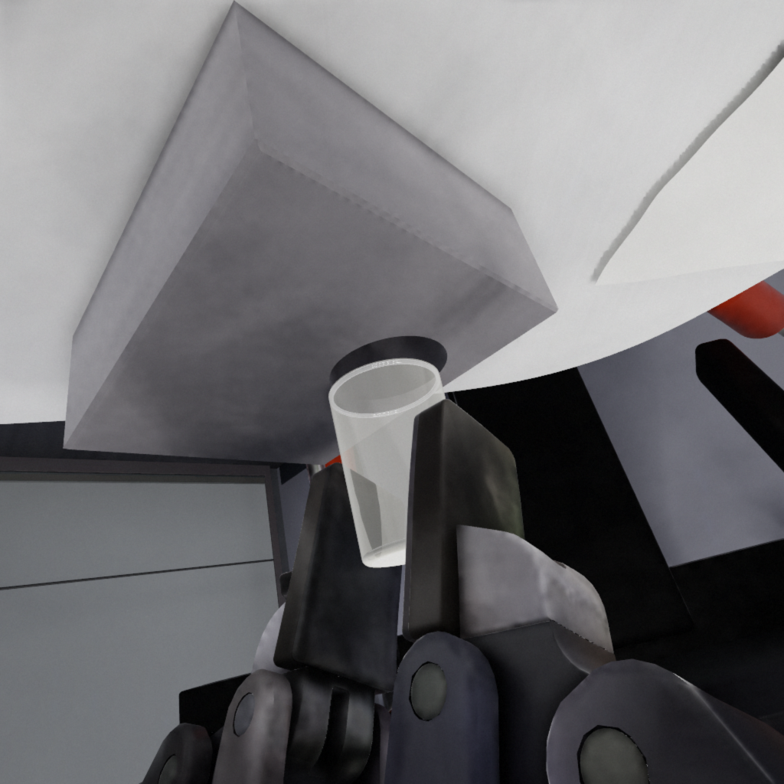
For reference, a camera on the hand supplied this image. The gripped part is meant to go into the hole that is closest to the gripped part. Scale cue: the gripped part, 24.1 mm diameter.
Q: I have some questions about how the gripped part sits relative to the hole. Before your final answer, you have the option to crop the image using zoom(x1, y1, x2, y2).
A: zoom(280, 280, 510, 510)
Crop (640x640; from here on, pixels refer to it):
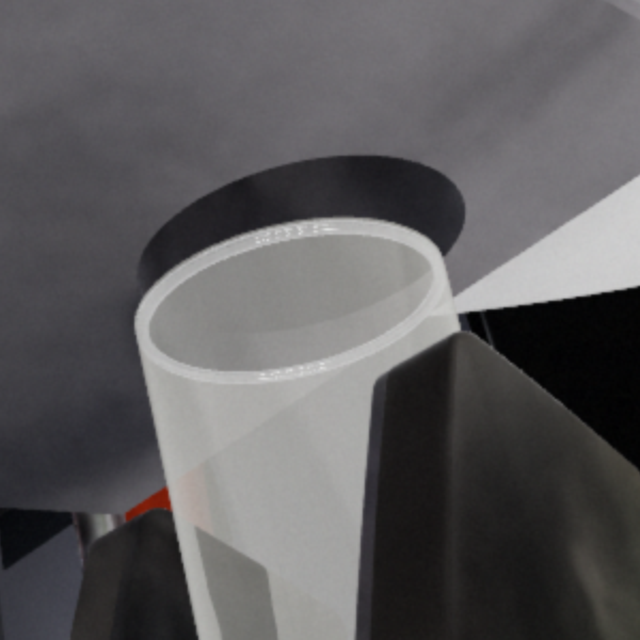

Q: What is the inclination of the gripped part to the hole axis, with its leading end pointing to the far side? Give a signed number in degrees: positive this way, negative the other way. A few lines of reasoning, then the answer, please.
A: If it were straight, the gripped part would be seen about 64° from end-on
It's seen about 63° from end-on
Its rear end leans 64 - 63 = 1° to the near side, so its leading end points to the far side
Answer: +1

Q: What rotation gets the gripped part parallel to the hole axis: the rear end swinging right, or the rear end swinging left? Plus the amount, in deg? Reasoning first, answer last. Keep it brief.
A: Leading end at (291,303)
20 mm back along its center line: (348,551)
If it were straight, that would be at (353,551)
The difference has a component of 4.5 px left
At about 14.32 px/mm, that's 4.5 / 14.32 = 0.3 mm
Its rear end leans asin(0.3 / 20) = 1° that way, so its leading end points right
Answer: Right, 1°

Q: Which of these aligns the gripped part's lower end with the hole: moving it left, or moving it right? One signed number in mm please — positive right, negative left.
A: +1.8

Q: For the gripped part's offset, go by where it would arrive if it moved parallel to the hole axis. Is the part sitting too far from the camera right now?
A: Yes

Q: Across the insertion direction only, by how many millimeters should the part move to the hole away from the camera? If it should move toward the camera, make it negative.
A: -3.4 mm
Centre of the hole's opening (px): (303,253)
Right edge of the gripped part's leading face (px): (444,266)
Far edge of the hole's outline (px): (319,323)
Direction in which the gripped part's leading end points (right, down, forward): [-0.21, -0.87, 0.45]
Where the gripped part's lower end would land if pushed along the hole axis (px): (285,279)
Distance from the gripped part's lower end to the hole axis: 3.8 mm
